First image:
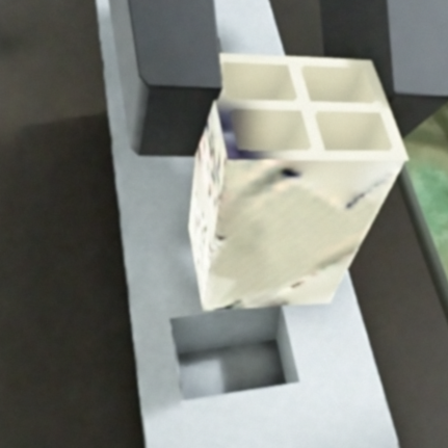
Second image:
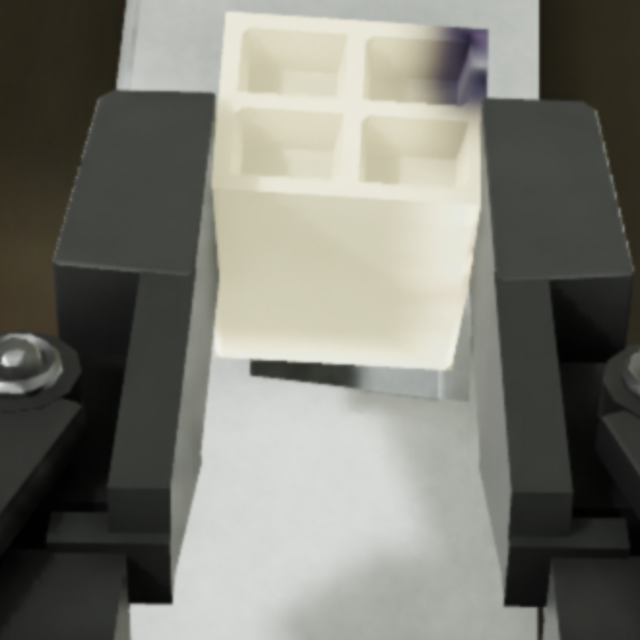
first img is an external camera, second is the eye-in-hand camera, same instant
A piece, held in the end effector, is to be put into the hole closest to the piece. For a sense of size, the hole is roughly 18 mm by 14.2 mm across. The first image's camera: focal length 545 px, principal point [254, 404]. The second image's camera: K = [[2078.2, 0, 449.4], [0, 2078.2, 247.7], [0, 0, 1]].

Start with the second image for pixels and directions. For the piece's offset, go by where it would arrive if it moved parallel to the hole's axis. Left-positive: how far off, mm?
2.8 mm
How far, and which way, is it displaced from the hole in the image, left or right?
2.8 mm left
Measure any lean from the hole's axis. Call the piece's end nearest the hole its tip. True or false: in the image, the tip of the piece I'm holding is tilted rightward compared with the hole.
True
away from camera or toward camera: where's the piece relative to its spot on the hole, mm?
toward camera, 6.2 mm
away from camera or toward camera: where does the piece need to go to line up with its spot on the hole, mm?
away from camera, 6.2 mm
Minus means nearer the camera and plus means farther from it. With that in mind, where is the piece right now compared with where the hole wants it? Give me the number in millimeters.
-6.2 mm
